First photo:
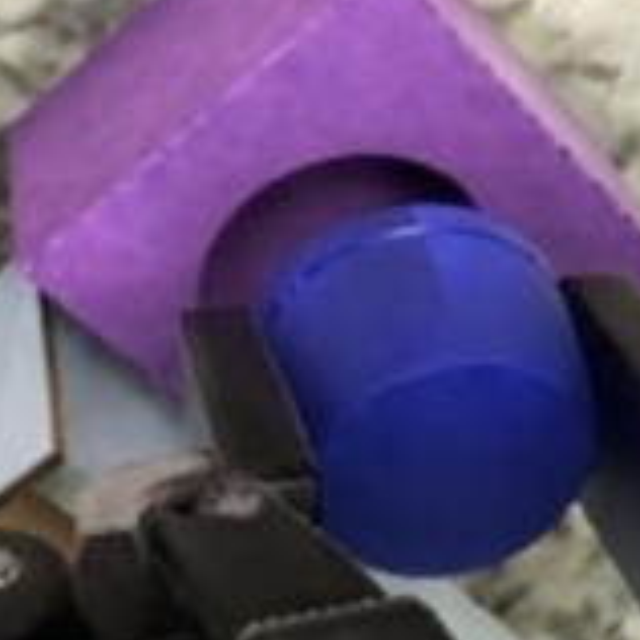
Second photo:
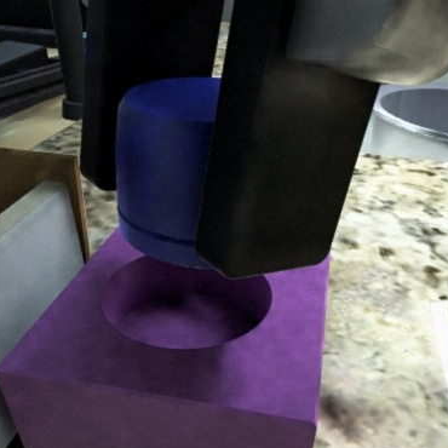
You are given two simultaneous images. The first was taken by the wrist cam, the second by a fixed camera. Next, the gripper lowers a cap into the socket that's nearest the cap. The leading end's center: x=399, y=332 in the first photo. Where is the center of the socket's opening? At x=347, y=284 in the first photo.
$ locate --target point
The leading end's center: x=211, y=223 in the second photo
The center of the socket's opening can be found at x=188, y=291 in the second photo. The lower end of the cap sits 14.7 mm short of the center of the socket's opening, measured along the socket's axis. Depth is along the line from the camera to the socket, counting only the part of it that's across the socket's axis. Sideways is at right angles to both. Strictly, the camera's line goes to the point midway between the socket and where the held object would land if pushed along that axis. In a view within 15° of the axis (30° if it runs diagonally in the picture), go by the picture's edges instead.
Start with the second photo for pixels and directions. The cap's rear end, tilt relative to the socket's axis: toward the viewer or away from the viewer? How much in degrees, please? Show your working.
If it were straight, the cap would be seen about 62° from end-on
It's seen about 61° from end-on
Its rear end leans 62 - 61 = 1° toward the viewer, so its leading end points away from the viewer
Final answer: Toward, 1°
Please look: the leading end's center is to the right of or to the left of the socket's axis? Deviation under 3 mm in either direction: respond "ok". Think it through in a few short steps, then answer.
Leading end at x=211, y=223, socket at x=188, y=291
Gap along the axis ≈ 14.7 mm
Pushed straight in, it lands at x=211, y=289
Its miss has a component of 23.2 px to the right
Scale that way ≈ 5.13 px/mm
Offset = 23.2 / 5.13 = 4.5 mm
Final answer: Right
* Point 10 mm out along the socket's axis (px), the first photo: x=366, y=338
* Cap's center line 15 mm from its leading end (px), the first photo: x=435, y=429
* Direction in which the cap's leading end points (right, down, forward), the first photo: [-0.08, -0.53, 0.84]
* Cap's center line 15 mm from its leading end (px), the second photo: x=211, y=139
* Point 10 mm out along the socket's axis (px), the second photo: x=186, y=247
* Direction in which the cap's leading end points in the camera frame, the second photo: [-0.04, 0.80, 0.60]
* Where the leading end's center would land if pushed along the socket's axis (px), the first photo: x=368, y=252
